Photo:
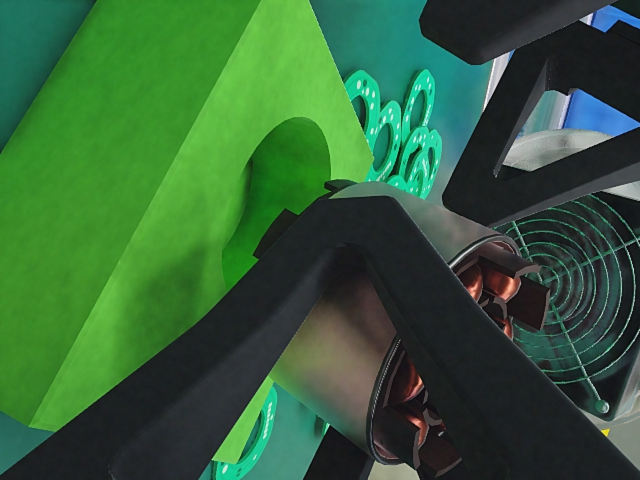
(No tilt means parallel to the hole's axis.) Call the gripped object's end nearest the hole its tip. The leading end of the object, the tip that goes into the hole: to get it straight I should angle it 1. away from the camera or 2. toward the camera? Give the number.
2
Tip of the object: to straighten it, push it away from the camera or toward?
Toward
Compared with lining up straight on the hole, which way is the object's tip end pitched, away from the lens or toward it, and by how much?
Away from the lens, 12°
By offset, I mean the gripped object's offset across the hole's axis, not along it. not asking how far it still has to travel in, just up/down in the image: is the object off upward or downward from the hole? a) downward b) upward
a
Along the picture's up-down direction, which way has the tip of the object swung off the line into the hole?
Upward
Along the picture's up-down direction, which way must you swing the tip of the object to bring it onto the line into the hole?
Downward
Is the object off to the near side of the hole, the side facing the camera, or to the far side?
near
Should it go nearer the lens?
No
